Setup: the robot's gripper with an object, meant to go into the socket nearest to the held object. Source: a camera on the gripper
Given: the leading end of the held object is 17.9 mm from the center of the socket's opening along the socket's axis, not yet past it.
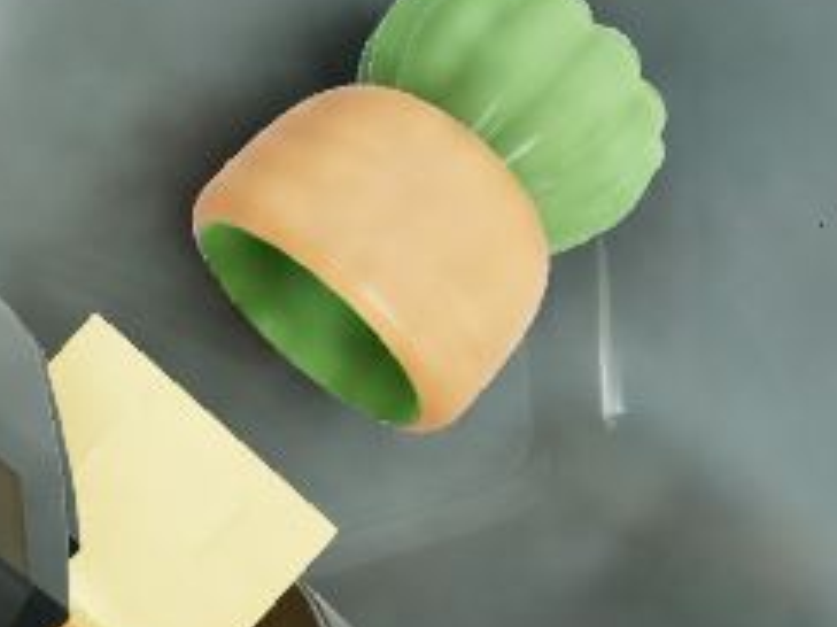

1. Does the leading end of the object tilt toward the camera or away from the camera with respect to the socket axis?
toward

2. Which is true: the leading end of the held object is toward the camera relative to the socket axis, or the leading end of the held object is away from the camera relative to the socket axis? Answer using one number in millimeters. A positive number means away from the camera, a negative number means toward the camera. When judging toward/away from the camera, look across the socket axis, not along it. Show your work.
Leading end at (216, 419), socket at (307, 325)
Gap along the axis ≈ 17.9 mm
Pushed straight in, it lands at (342, 281)
Its miss has a component of 54.8 px toward the camera
Scale that way ≈ 2.99 px/mm
Offset = 54.8 / 2.99 = 18.3 mm
Answer: -18.3
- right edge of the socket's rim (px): (415, 422)
